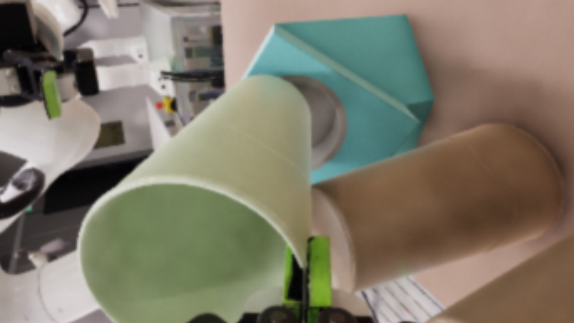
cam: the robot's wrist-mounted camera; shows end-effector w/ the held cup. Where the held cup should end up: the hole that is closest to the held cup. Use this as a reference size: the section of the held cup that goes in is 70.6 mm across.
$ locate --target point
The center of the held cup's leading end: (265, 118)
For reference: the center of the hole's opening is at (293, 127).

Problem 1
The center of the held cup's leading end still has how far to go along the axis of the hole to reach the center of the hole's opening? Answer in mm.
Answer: Can't tell exactly at this size: roughly 0 to 16 mm. A closer look would settle it.

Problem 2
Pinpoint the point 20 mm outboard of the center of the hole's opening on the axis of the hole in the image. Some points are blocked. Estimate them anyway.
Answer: (294, 138)

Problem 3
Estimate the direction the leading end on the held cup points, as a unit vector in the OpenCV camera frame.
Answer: [0.14, -0.41, 0.90]

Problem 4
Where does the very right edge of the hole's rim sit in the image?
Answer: (340, 127)

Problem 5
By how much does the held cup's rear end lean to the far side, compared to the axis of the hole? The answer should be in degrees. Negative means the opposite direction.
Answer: 1

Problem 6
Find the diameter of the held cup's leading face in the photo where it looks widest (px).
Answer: 90 px

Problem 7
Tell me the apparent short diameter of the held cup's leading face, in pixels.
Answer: 82 px

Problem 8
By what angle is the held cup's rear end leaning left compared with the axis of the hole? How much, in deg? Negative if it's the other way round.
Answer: 8

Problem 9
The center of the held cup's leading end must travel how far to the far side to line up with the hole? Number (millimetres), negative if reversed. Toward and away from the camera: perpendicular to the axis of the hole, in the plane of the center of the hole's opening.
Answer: 10.4

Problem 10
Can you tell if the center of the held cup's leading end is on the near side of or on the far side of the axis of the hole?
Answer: Near side

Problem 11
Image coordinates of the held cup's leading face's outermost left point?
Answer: (221, 116)

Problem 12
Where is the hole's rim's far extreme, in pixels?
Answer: (292, 169)

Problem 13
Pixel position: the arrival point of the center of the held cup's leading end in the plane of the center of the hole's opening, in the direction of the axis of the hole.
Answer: (265, 114)

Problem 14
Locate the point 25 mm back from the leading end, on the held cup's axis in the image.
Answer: (259, 132)
